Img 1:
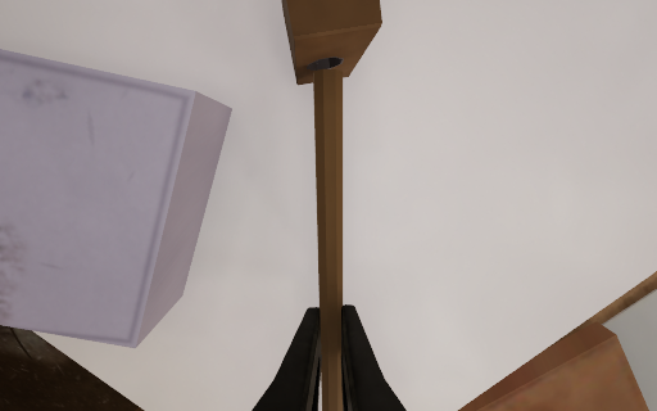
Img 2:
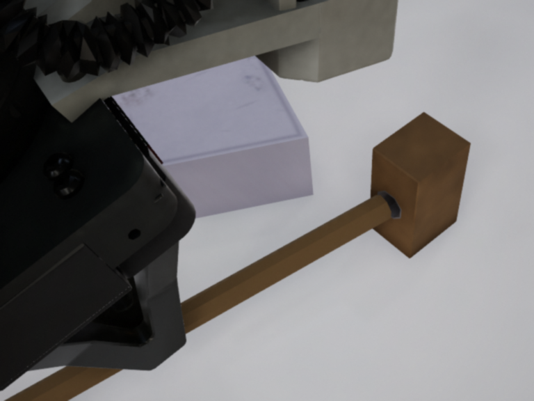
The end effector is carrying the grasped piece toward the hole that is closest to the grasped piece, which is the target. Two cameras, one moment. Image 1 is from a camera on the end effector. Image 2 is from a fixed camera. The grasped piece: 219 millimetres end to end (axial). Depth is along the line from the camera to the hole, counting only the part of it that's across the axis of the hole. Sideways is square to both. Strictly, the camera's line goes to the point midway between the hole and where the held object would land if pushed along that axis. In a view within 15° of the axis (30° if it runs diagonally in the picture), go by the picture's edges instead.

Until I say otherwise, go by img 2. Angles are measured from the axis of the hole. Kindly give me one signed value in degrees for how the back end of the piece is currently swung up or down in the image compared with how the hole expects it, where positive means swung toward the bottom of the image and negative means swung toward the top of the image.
-7°

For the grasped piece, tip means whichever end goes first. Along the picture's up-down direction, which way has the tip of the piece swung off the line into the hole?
Downward

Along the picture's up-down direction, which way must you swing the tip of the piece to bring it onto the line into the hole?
Upward

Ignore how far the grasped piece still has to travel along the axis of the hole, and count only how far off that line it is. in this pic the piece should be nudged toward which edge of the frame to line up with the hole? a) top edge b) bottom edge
b

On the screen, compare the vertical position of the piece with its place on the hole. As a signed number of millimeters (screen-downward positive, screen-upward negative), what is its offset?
-0.7 mm

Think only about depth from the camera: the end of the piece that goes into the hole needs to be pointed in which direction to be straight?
Away from the camera

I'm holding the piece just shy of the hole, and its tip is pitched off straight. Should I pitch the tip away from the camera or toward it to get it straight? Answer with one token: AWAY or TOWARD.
AWAY

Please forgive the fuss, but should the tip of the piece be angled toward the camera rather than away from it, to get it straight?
No

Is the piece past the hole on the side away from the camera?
No

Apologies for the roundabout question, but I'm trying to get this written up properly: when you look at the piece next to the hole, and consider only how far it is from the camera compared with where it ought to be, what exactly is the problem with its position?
It's too close to the camera
